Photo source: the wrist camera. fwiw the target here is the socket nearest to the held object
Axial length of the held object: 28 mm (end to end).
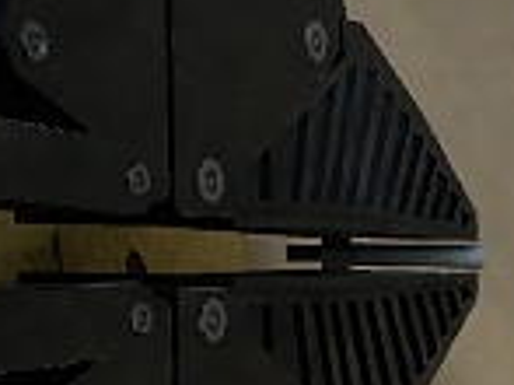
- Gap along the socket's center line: 22.0 mm
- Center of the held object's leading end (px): [286, 252]
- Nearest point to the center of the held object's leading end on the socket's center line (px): [293, 255]
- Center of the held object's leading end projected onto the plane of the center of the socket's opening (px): [129, 276]

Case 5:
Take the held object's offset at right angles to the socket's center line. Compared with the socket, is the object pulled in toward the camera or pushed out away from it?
Pulled in

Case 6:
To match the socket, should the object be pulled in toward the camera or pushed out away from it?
Pushed out
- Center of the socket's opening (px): [139, 278]
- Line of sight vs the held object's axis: 84°

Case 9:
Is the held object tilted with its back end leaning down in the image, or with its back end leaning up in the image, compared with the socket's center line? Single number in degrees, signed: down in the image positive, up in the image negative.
11

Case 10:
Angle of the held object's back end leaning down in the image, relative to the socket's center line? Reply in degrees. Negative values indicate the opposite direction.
11

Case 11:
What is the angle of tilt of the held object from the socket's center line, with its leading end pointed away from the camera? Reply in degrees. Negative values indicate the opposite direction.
-7
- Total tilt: 13°
